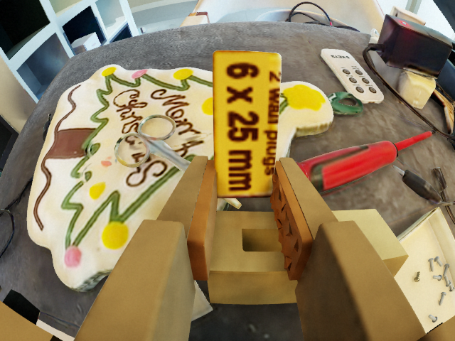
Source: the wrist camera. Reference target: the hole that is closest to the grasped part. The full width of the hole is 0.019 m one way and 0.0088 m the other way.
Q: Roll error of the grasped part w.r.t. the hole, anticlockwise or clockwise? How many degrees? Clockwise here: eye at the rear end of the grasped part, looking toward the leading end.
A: Anticlockwise, 5°
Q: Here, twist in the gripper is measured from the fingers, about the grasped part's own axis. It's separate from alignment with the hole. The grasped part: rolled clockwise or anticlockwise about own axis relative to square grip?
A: Anticlockwise
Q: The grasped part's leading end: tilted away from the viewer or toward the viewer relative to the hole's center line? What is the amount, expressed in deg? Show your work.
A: If it were straight, the grasped part would be seen about 57° from end-on
It's seen about 59° from end-on
Its rear end leans 59 - 57 = 2° away from the viewer, so its leading end points toward the viewer
=> Toward, 2°
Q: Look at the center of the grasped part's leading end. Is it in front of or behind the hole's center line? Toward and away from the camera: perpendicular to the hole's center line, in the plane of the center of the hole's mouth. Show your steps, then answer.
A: Leading end at (242, 193), hole at (277, 239)
Gap along the axis ≈ 4.9 mm
Pushed straight in, it lands at (241, 206)
Its miss has a component of 30.2 px away from the viewer
Scale that way ≈ 2.16 px/mm
Offset = 30.2 / 2.16 = 14.0 mm
=> Behind
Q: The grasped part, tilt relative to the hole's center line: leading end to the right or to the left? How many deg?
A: 0°
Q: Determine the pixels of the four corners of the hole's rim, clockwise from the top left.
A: (241, 228), (306, 228), (314, 250), (241, 251)
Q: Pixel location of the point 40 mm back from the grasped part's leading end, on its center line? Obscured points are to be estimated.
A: (247, 56)
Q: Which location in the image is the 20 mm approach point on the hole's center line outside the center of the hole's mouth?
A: (288, 173)
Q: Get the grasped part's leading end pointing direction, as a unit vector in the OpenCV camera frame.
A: [-0.01, 0.90, 0.43]
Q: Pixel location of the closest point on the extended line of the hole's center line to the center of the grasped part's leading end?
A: (279, 226)
